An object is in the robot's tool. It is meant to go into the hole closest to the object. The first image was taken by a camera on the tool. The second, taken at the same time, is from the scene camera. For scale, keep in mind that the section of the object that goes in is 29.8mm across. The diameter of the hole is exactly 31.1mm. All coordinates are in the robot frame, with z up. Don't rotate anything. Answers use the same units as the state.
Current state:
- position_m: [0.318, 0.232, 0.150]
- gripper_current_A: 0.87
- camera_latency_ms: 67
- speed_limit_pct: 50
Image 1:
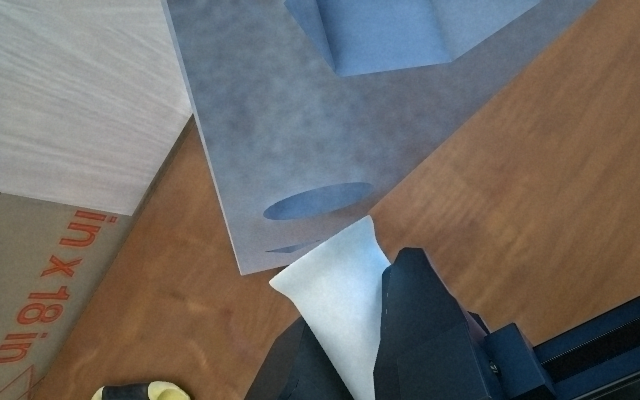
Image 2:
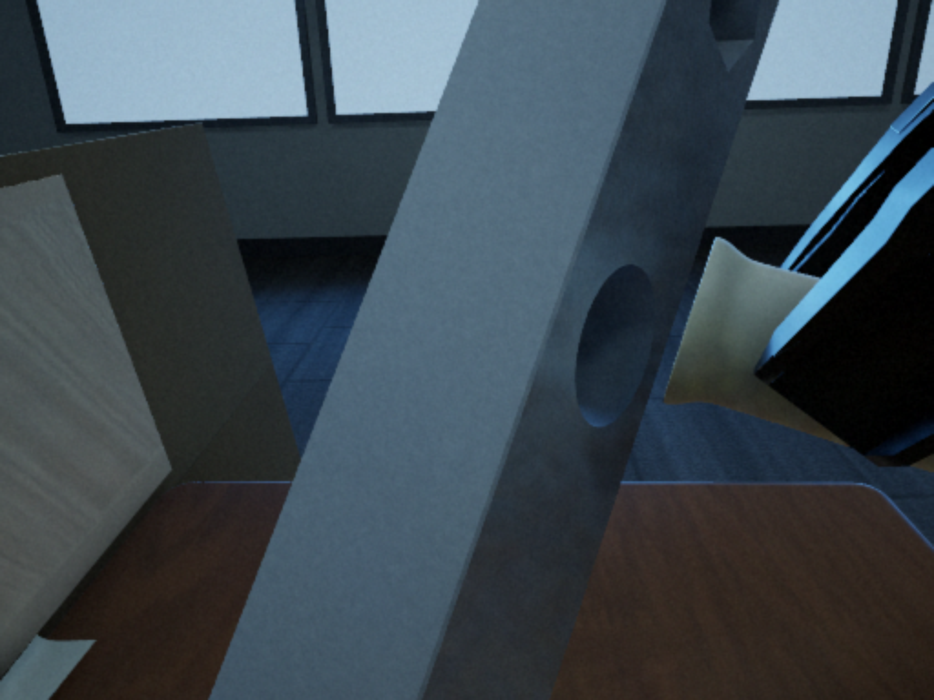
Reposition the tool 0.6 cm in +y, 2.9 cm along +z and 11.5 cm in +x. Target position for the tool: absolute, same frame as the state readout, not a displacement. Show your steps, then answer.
Now at [0.318, 0.232, 0.150]
Move by [0.115, 0.006, 0.029]
x: 0.318 + 0.115 = 0.433
y: 0.232 + 0.006 = 0.238
z: 0.150 + 0.029 = 0.179
So: [0.433, 0.238, 0.179]

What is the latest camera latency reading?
67 ms
